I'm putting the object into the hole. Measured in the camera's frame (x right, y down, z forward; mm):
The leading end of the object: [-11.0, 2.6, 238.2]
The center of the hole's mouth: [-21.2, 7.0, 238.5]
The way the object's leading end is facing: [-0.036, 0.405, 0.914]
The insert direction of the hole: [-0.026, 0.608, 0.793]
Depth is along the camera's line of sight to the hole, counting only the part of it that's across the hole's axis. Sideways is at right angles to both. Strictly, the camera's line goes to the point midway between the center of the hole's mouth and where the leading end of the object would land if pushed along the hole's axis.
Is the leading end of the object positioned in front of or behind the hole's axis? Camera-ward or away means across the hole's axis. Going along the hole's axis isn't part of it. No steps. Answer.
Behind
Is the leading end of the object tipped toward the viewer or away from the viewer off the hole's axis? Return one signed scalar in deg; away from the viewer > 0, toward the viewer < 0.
14
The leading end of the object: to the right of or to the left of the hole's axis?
Right
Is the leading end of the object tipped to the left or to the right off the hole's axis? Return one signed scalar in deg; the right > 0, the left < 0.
0
